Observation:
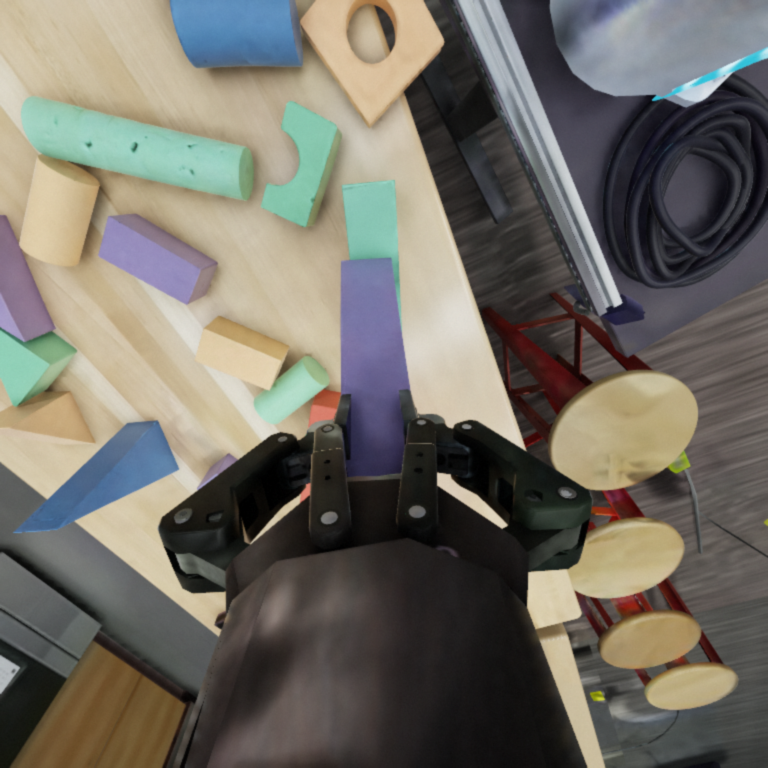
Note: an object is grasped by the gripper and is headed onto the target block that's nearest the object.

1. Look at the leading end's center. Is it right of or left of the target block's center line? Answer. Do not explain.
Left

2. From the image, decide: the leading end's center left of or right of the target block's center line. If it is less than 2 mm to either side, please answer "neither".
Left

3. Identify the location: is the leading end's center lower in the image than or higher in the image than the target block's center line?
Lower

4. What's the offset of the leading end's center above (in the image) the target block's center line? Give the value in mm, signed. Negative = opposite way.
-11.2

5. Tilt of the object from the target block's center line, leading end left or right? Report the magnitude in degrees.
0.0°

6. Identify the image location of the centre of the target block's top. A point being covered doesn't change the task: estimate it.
(376, 293)

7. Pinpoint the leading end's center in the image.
(369, 308)

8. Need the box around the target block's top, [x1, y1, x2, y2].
[340, 179, 405, 381]

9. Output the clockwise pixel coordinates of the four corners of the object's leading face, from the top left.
(340, 260), (391, 257), (395, 351), (350, 353)

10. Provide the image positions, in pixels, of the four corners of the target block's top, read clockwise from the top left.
(340, 184), (395, 179), (405, 378), (362, 381)

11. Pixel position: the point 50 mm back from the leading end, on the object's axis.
(368, 329)

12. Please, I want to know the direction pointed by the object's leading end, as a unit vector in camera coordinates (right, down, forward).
[-0.02, -0.47, 0.88]

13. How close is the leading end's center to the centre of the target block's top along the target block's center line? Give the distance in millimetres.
Can't tell exactly from nearly end-on: roughly 0 to 23 mm. A side view would settle it.

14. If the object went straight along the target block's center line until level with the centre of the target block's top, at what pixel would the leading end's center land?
(370, 307)

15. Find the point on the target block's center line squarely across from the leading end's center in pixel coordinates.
(376, 294)
